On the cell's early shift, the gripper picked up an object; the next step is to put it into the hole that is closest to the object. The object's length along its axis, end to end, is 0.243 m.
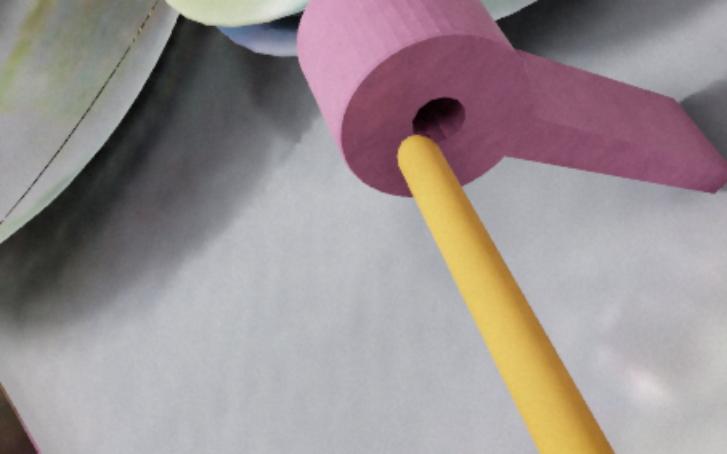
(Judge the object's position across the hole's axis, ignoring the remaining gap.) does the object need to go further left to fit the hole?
no
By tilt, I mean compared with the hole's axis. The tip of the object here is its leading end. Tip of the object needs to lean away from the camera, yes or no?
No
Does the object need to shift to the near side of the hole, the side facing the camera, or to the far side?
far
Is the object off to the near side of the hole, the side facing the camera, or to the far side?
near
